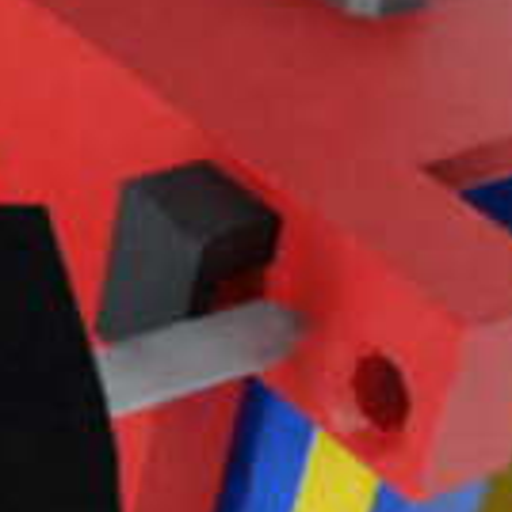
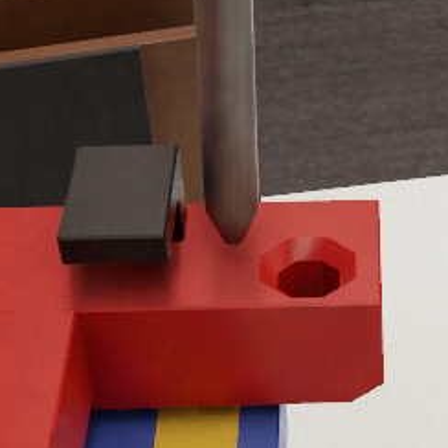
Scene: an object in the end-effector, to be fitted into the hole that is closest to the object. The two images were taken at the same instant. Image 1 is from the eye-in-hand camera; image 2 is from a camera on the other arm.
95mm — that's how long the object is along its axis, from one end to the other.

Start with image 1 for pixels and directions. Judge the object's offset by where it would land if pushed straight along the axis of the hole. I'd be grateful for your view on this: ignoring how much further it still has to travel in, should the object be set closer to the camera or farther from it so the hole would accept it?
closer
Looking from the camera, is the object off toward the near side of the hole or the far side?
Far side
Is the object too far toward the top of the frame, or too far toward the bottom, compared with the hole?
Too far toward the top
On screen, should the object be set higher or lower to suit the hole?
lower
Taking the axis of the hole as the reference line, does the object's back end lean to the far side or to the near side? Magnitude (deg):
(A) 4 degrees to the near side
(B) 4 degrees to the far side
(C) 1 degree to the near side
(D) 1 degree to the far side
A
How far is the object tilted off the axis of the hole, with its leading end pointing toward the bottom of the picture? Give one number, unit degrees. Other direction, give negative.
0
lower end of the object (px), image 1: (300, 321)
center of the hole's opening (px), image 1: (365, 397)
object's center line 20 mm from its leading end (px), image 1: (144, 370)
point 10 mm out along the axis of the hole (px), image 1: (286, 425)
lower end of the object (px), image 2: (233, 241)
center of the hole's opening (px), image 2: (307, 266)
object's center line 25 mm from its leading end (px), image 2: (225, 53)
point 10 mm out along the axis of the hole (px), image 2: (303, 198)
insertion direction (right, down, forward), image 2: [-0.01, 0.74, 0.67]
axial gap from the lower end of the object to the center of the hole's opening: 1 mm
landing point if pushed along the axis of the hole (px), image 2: (234, 250)
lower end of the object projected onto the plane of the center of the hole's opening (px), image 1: (310, 317)
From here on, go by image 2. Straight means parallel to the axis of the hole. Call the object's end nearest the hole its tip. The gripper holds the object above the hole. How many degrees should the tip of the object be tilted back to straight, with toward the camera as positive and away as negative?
-3°
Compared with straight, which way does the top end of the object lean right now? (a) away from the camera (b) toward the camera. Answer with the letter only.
a
